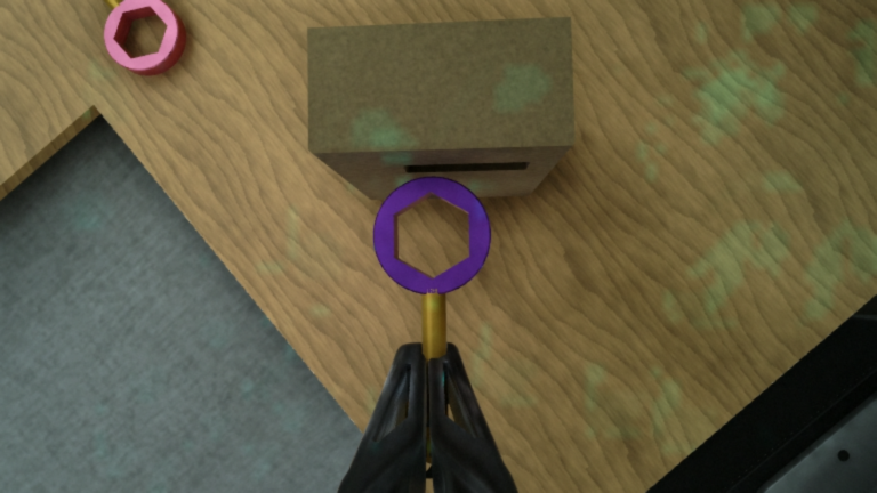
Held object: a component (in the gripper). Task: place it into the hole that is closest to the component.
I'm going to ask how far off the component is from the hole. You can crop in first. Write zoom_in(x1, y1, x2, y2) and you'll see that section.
zoom_in(200, 100, 580, 480)
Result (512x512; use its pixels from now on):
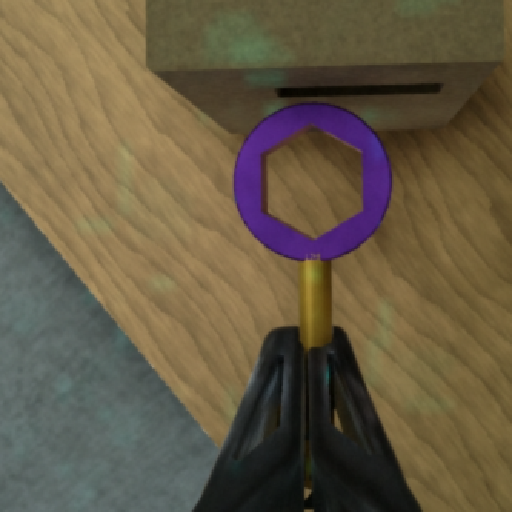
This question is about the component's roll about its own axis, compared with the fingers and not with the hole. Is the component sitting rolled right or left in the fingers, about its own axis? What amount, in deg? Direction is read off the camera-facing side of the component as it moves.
6 deg left
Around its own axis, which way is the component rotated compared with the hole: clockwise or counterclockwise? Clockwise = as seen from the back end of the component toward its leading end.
counterclockwise
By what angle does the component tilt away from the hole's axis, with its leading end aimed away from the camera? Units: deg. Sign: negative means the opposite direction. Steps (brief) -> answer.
If it were straight, the component would be seen about 79° from end-on
It's seen about 81° from end-on
Its back end leans 81 - 79 = 2° away from the camera, so its leading end points towards the camera
=> -2
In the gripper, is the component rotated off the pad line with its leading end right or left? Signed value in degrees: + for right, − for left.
0
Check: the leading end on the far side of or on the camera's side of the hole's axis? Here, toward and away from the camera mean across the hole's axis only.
camera's side
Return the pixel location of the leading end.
[312, 104]
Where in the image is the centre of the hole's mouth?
[358, 90]
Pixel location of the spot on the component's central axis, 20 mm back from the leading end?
[314, 246]
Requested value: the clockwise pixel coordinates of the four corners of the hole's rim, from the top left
[272, 87], [445, 82], [438, 93], [278, 97]
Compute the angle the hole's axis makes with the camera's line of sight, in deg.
78
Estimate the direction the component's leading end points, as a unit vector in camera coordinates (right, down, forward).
[-0.01, -1.00, 0.02]
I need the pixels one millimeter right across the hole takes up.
6.7
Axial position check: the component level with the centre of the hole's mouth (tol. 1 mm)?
no
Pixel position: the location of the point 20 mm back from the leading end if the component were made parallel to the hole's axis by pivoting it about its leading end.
[314, 247]
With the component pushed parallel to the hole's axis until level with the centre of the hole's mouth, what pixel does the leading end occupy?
[311, 84]
